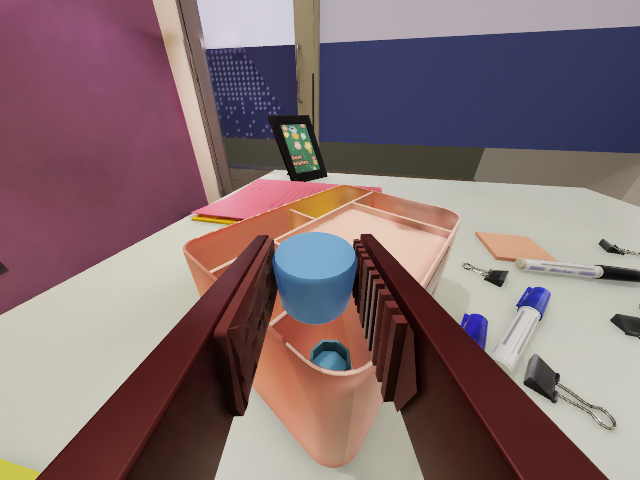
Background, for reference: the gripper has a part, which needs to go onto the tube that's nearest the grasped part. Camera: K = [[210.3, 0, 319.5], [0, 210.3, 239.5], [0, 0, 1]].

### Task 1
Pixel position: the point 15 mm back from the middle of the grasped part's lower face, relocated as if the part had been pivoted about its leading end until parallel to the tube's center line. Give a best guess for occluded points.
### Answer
(315, 265)
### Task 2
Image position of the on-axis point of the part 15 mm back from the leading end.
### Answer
(315, 266)
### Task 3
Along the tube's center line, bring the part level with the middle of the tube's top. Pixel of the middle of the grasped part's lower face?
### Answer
(315, 358)
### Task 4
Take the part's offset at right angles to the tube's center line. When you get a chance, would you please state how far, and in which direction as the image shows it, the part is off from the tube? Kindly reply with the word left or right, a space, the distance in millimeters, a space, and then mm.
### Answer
left 7.1 mm
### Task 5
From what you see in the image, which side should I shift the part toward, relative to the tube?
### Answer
The right
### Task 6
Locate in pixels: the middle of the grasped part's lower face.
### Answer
(315, 297)
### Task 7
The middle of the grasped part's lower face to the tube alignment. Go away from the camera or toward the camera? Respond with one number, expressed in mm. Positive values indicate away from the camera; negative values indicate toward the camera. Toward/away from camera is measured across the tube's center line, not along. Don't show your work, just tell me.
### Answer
0.7
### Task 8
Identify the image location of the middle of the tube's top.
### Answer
(330, 358)
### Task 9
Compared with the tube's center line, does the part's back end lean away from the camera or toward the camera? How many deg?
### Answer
1 deg toward
